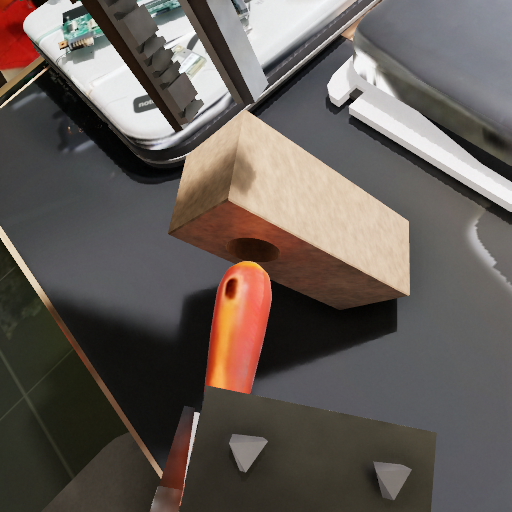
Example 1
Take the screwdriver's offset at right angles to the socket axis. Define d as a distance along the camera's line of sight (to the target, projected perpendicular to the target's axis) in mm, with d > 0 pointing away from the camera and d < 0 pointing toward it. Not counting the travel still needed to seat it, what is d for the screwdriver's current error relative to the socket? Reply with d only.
-4.2

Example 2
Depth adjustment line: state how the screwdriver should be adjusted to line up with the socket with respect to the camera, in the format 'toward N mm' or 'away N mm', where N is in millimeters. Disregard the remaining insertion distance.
away 4.2 mm
